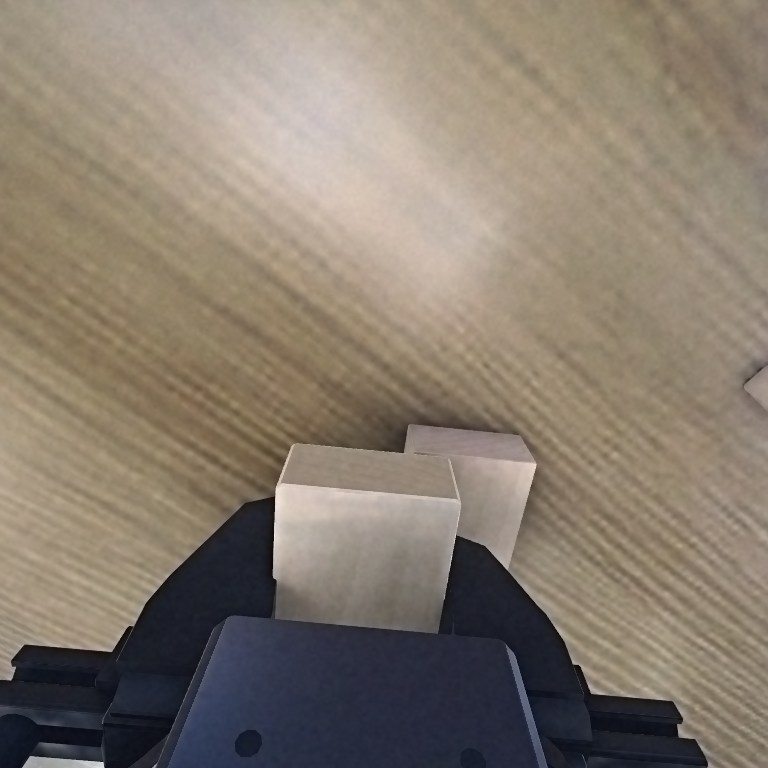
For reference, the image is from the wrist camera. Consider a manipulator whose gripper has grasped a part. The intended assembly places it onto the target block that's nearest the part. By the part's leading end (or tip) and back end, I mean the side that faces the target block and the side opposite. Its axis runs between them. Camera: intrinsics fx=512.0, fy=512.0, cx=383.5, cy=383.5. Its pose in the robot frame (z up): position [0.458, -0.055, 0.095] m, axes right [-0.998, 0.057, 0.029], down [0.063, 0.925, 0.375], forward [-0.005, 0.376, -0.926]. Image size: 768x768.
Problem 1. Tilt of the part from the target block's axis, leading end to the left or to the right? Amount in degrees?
Right, 1°

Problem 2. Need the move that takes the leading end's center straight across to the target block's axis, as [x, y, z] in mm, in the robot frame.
[-22.5, 15.6, 0.0]

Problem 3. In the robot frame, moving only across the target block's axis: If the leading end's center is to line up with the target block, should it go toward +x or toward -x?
-x

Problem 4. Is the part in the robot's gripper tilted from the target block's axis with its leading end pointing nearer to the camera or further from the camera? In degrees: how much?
Further, 2°

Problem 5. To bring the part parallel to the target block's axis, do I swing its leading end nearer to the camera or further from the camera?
Nearer

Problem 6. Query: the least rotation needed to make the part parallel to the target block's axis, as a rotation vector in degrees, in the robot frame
[-2, -1, 0]

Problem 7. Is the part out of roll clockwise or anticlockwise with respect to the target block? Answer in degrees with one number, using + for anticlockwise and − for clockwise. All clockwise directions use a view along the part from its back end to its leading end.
1

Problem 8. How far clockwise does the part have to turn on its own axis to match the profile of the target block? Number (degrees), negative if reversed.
1

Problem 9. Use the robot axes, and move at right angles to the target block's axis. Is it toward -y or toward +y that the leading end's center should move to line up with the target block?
+y

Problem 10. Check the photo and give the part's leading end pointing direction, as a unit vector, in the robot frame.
[-0.03, 0.04, -1.00]

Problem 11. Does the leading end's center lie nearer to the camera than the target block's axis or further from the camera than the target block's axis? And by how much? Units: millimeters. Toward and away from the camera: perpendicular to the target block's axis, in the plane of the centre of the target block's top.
Nearer, 17 mm
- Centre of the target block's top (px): (453, 561)
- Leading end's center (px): (357, 584)
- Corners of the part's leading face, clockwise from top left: (291, 440), (450, 455), (410, 699), (280, 690)
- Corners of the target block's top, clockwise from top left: (412, 450), (539, 463), (486, 653), (379, 645)
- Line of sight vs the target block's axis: 42°
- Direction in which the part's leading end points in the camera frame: [0.00, -0.34, 0.94]
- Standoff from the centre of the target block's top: 22 mm
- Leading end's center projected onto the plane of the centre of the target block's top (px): (359, 516)
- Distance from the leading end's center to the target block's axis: 27 mm
